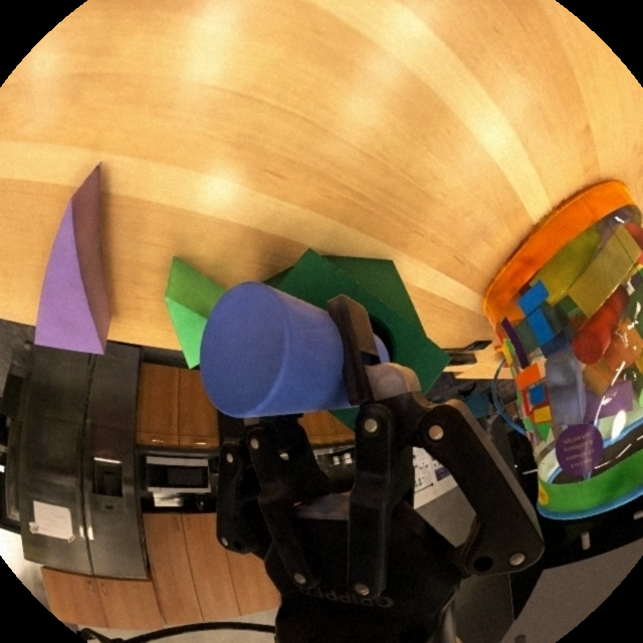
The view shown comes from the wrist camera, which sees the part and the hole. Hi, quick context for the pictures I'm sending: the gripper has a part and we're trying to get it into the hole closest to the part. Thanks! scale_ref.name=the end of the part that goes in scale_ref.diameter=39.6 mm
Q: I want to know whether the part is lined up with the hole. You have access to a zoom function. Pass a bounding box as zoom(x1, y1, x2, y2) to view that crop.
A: zoom(200, 200, 550, 550)
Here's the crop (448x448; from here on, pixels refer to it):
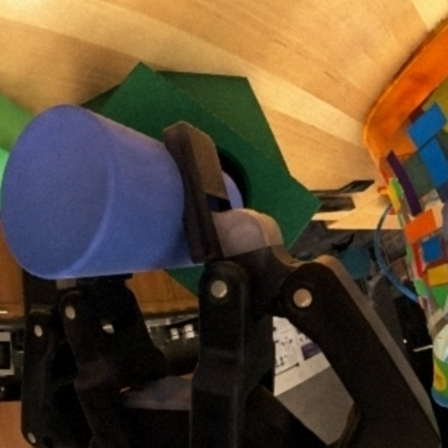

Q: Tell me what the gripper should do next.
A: Swing the part's rear end 25° right and 6° down in the image, pivoting on its leading end. Move the part 7.8 mm up in the image. Then guide it straight in.

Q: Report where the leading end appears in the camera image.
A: (196, 214)

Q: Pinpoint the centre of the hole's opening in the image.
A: (199, 194)

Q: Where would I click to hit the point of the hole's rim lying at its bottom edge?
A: (199, 248)

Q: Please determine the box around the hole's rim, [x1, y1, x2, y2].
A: [147, 142, 251, 248]

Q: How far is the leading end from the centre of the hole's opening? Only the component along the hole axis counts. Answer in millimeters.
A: Hard to tell from nearly end-on: probably 0 to 13 mm. A look from the side would settle it.

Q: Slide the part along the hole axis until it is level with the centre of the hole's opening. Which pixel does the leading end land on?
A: (196, 213)

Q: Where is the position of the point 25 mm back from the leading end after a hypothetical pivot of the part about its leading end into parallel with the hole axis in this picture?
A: (195, 215)
